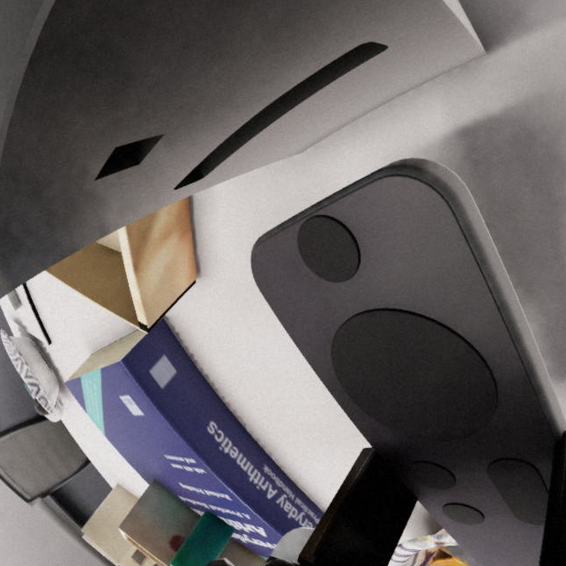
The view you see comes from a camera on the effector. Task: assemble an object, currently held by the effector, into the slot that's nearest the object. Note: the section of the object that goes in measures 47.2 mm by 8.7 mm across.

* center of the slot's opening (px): [260, 122]
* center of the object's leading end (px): [318, 201]
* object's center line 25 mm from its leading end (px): [387, 320]
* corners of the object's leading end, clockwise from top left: [243, 246], [269, 230], [398, 158], [418, 147]
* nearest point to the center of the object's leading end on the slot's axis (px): [305, 208]
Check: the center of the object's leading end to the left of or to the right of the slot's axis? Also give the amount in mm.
2.6 mm right
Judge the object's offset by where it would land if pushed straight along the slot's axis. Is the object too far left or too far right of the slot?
right
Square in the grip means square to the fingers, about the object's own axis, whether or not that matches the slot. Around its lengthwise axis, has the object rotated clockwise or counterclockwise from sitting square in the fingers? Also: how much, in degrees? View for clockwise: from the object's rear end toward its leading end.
2° counterclockwise
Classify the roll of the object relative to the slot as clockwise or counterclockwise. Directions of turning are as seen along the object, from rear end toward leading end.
counterclockwise
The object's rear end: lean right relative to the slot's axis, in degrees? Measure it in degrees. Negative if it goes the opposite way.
1
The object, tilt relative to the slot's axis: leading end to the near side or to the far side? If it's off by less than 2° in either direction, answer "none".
none
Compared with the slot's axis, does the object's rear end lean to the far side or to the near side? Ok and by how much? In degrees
1° to the near side
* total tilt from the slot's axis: 1°
